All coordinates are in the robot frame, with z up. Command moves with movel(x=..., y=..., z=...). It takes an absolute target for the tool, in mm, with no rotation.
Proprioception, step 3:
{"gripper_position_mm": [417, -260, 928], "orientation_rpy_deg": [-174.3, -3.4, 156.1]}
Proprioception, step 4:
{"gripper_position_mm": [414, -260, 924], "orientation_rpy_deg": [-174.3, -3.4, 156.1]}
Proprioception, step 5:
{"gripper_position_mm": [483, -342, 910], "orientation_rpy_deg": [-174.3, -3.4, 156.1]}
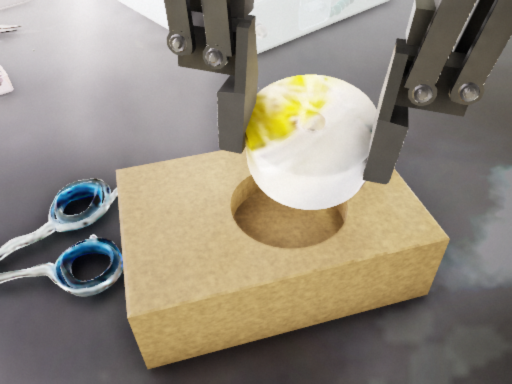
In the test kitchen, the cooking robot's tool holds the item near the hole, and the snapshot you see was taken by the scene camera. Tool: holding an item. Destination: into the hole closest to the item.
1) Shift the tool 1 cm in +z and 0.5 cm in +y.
movel(x=483, y=-337, z=920)
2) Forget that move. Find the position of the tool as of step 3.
[417, -260, 928]
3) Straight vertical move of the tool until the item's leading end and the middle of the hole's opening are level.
movel(x=483, y=-342, z=890)
